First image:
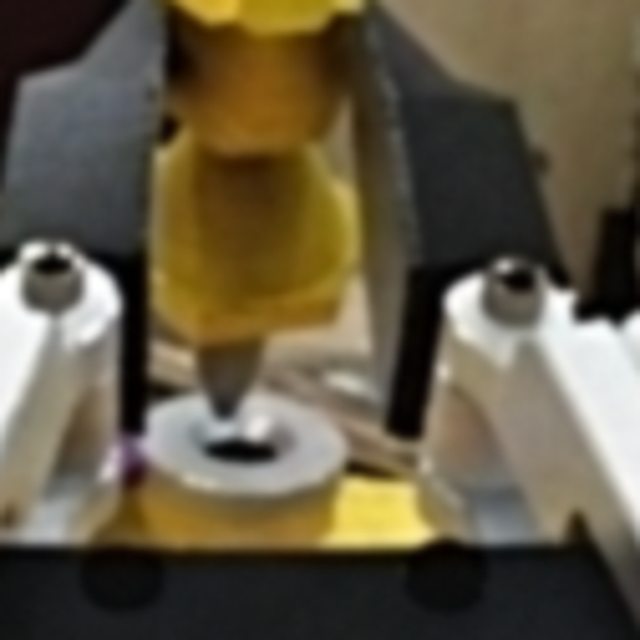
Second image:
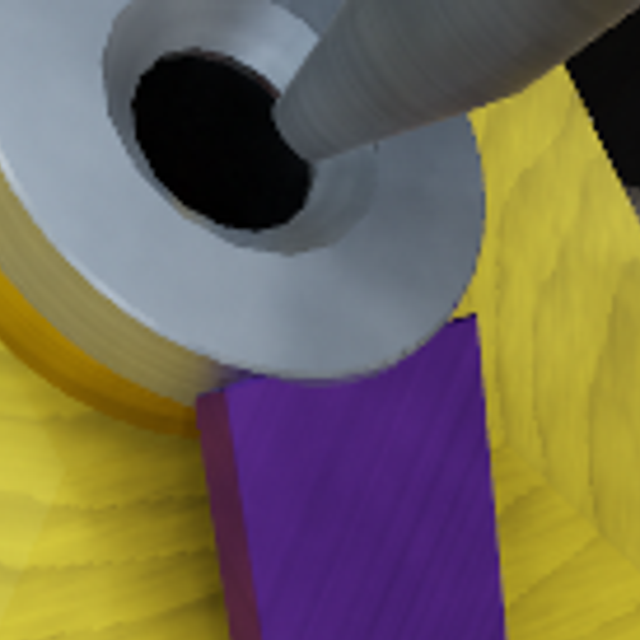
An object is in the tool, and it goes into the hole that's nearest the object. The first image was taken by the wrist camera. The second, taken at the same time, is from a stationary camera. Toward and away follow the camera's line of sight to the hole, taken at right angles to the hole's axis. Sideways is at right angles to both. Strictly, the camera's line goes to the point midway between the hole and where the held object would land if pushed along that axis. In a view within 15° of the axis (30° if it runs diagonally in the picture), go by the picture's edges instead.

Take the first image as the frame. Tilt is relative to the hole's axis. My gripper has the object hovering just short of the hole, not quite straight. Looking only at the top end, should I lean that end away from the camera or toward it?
Away from the camera.

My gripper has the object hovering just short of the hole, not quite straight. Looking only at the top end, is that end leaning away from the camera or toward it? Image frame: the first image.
Toward the camera.

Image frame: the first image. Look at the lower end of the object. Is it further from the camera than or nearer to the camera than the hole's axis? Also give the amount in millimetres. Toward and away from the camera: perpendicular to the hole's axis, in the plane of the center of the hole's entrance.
0 mm

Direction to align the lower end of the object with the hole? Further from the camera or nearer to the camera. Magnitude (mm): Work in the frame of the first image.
0 mm
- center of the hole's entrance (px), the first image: (242, 438)
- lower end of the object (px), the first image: (223, 412)
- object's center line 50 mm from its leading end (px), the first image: (246, 149)
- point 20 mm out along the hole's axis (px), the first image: (252, 310)
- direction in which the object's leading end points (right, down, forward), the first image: [-0.09, 0.79, 0.61]
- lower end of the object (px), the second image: (297, 132)
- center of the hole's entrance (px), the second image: (244, 117)
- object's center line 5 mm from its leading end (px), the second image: (364, 81)
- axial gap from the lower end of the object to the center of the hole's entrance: 4 mm
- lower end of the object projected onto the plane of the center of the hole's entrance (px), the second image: (268, 166)
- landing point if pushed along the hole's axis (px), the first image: (221, 436)
